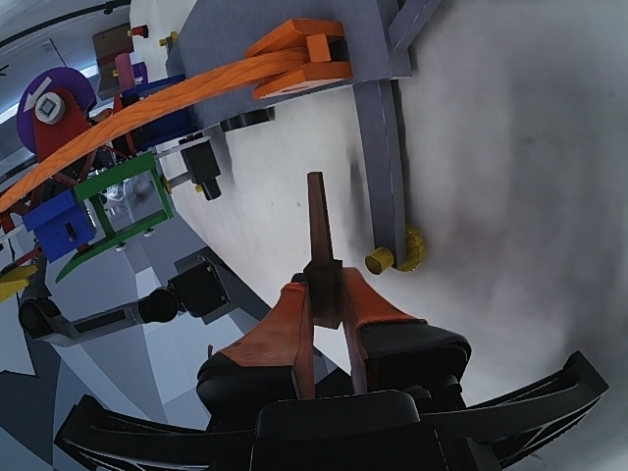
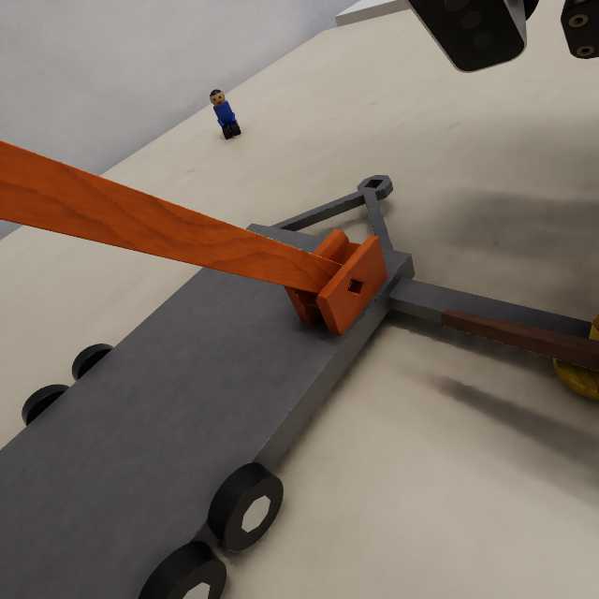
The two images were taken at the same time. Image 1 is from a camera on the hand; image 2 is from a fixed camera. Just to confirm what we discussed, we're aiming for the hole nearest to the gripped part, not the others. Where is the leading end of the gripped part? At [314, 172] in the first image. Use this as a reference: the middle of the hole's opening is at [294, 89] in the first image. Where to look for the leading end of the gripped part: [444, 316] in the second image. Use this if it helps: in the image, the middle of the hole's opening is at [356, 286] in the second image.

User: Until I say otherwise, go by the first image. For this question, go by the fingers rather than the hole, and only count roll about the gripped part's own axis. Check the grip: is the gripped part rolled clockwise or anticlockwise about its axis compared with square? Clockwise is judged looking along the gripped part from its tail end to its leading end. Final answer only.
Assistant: anticlockwise
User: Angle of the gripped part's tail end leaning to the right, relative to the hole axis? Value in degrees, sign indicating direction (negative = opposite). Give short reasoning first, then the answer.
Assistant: Leading end at [314, 172]
50 mm back along its center line: [324, 283]
If it were straight, that would be at [337, 279]
The difference has a component of 12.9 px to the left
At about 2.21 px/mm, that's 12.9 / 2.21 = 5.8 mm
Its tail end leans asin(5.8 / 50) = 7° that way, so its leading end points to the right
Answer: -7
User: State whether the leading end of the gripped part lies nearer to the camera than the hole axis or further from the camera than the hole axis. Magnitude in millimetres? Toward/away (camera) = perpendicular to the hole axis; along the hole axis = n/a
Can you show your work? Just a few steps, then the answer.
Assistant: The first image: leading end at [314, 172], hole at [294, 89]
The second image: leading end at [444, 316], hole at [356, 286]
Let g be the gap along the axis, d the offset away from the first image's camera, and s the offset to the right in the first image
s ≈ 0.6 mm
In the first image it looks 32.0 mm out along the axis: 1.0 g + 0.09 d = 32.0
In the second image it looks 1.6 mm across the axis (down is positive): 1.0 d + 0.06 s = 1.6
Solving: g = 31.9 mm, d = 1.6 mm
Answer: 1.6 mm further
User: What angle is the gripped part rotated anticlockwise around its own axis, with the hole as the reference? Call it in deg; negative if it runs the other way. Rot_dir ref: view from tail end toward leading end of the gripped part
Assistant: 23
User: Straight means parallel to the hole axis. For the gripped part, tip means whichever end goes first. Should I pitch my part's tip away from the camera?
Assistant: No.
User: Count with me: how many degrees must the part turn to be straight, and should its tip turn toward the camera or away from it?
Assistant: 2 degrees, toward the camera.
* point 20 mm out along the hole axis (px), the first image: [306, 142]
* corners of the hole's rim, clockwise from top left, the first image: [281, 91], [306, 85], [306, 86], [282, 92]
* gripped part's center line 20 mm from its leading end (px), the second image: [515, 334]
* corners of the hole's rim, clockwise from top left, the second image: [352, 277], [364, 281], [360, 294], [348, 291]
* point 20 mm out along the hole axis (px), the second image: [408, 301]
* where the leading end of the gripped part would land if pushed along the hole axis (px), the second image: [356, 291]
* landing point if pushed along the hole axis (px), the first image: [296, 89]
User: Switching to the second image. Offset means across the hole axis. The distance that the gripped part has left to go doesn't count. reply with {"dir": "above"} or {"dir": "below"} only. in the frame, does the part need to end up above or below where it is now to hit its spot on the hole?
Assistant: {"dir": "above"}
